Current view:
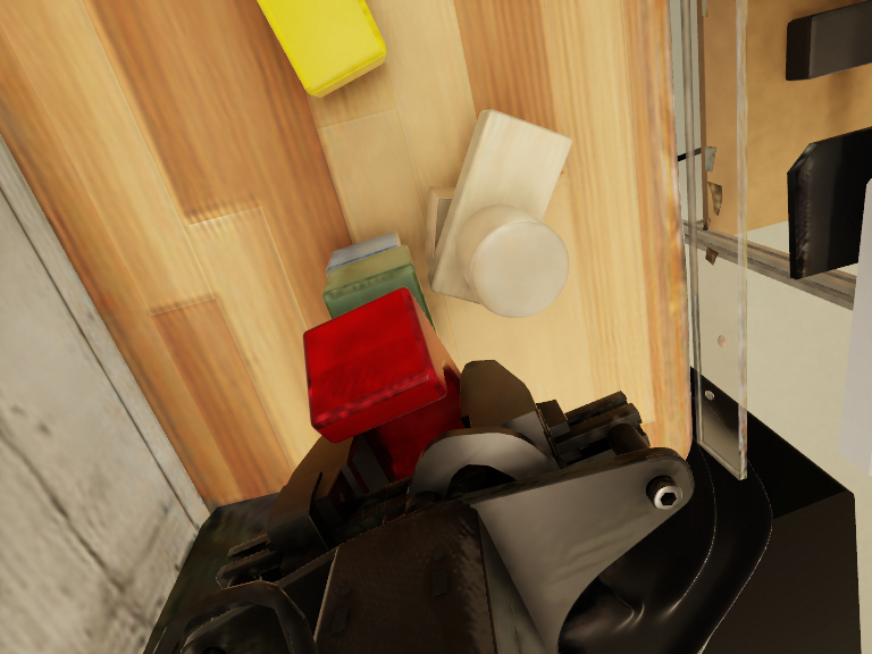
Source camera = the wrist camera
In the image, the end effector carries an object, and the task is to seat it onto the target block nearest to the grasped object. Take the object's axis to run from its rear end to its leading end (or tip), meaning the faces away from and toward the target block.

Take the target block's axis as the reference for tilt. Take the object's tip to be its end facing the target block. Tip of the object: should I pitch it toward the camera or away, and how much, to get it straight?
Away, 25°
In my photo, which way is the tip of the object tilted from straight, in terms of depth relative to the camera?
Toward the camera
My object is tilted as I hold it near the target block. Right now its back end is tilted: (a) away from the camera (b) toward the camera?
a
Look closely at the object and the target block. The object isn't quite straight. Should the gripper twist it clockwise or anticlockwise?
clockwise
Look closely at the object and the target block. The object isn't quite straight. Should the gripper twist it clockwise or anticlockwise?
clockwise
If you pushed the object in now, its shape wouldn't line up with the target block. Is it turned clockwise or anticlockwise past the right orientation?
It's turned anticlockwise past it.
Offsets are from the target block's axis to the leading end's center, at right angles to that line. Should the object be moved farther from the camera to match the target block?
Yes
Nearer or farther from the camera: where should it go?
farther
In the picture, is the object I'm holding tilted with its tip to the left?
Yes
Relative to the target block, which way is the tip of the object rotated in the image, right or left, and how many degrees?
Left, 7 degrees
